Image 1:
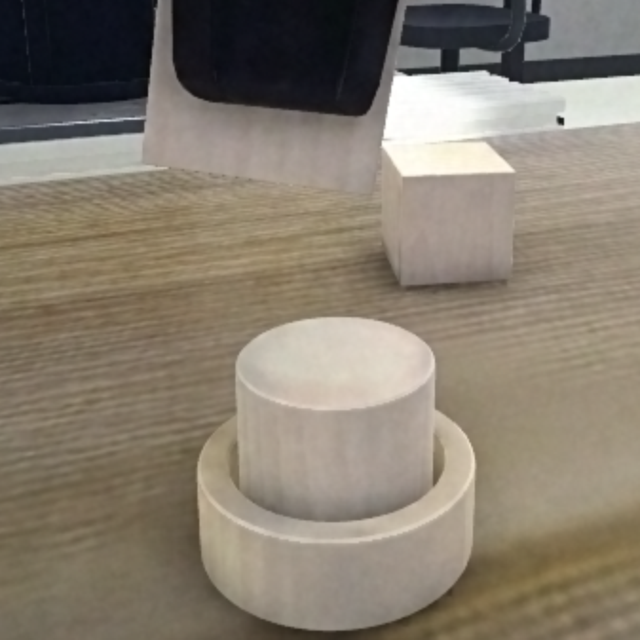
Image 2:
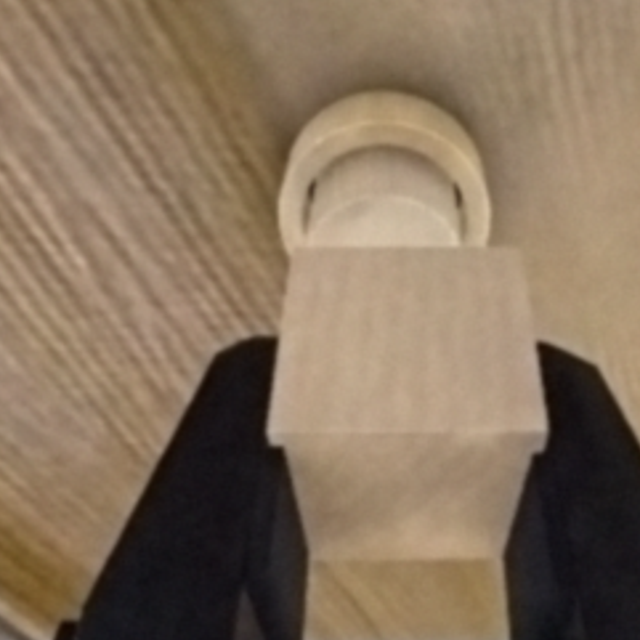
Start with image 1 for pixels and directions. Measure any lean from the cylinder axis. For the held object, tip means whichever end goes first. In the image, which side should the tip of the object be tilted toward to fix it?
Right
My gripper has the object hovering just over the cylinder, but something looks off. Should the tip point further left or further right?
Further right.
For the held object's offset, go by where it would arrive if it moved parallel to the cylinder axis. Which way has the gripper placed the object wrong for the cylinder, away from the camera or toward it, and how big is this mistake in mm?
Away from the camera, 4.1 mm.
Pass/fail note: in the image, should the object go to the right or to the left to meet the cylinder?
To the right
